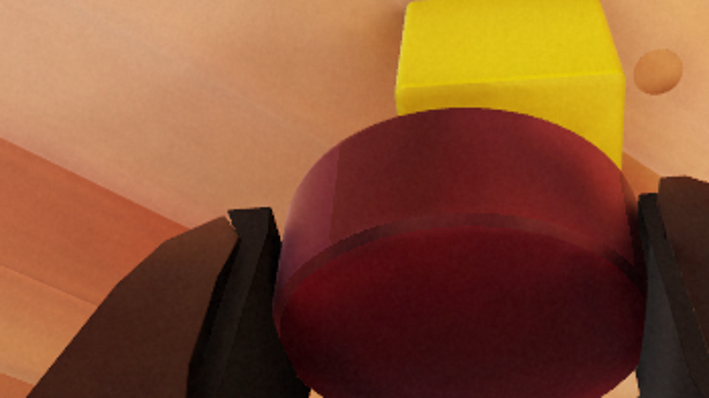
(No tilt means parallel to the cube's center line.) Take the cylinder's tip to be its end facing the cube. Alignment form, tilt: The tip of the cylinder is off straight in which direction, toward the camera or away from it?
The tip is off straight by 12° toward the camera.

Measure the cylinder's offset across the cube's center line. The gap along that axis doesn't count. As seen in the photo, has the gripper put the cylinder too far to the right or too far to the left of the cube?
It has put it too far to the left.

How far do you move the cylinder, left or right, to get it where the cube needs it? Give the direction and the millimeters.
7 mm right

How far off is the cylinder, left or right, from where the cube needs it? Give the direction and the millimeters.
7 mm left

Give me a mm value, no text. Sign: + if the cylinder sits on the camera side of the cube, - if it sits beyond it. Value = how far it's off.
2
